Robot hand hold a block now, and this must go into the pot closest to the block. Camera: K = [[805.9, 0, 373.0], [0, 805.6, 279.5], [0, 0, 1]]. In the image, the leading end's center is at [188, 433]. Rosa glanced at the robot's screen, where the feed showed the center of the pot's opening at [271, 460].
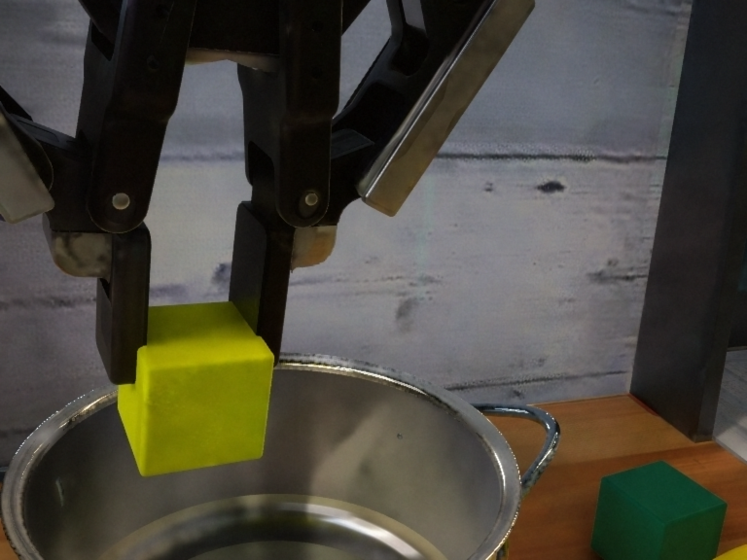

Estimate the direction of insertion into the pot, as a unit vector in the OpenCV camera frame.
[-0.05, 0.94, 0.33]

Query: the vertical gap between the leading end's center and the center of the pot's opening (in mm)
12

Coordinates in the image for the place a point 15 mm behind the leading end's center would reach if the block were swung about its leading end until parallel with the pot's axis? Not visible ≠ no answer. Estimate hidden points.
[186, 379]

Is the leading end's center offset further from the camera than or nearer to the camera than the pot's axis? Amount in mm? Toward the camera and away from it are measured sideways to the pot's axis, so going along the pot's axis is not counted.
4 mm nearer

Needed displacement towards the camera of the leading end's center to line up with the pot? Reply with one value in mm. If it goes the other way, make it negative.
-4

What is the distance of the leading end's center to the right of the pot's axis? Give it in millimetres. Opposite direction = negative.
-21

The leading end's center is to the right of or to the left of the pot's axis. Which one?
left

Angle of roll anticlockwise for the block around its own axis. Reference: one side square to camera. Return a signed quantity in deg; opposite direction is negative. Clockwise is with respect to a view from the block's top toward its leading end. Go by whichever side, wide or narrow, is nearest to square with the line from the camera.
17

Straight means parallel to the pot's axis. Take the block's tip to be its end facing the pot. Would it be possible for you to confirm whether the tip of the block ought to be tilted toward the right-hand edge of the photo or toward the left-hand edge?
It ought to be tilted toward the right-hand edge.

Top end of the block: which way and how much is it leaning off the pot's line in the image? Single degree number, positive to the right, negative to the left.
5°

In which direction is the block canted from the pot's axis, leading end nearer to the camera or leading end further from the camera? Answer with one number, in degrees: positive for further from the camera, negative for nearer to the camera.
6

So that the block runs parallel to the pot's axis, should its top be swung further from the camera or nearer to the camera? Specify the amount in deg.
6 degrees further
